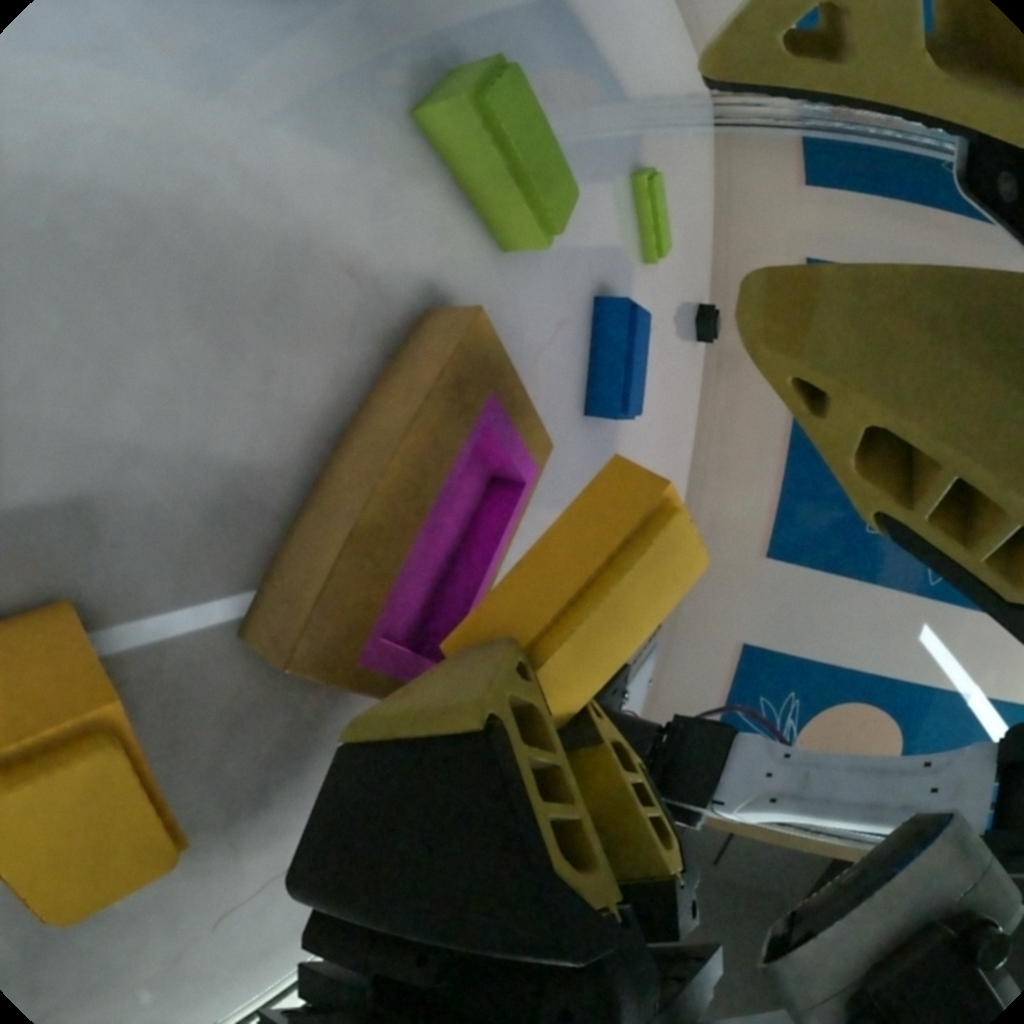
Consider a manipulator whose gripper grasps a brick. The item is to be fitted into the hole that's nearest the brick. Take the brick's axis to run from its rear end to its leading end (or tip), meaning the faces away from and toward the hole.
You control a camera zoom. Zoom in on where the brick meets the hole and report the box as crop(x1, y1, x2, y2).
crop(280, 310, 790, 820)
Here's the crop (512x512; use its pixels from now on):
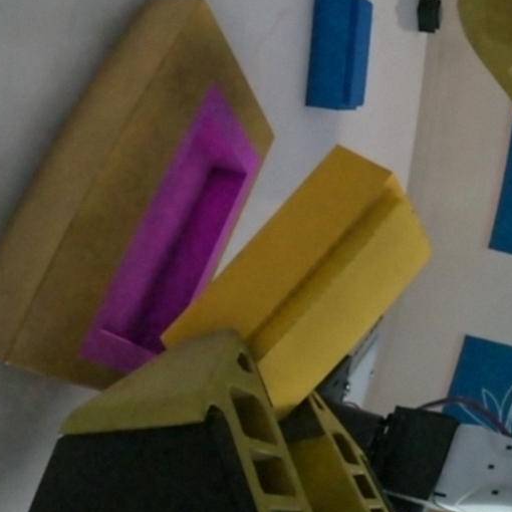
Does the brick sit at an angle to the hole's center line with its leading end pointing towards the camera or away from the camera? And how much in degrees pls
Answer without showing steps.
22.2° away
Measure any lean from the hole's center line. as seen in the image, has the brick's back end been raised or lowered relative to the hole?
it's been lowered.
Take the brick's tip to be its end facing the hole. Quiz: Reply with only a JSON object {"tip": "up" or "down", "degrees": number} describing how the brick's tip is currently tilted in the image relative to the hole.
{"tip": "up", "degrees": 19.4}
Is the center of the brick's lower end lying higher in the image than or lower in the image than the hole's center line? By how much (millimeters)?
0.3 mm lower
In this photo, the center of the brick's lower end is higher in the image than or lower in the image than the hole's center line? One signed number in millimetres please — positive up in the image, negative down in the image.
-0.3
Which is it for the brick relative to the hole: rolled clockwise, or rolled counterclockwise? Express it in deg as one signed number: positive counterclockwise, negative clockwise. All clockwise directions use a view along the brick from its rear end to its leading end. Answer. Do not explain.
0.8
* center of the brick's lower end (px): (280, 270)
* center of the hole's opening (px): (184, 240)
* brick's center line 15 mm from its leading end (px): (316, 301)
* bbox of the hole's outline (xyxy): [100, 111, 247, 358]
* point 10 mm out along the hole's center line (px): (213, 249)
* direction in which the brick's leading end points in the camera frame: [-0.49, -0.41, 0.76]
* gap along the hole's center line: 30.9 mm
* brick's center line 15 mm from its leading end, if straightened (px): (334, 285)
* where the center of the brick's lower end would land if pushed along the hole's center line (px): (184, 241)
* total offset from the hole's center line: 0.4 mm
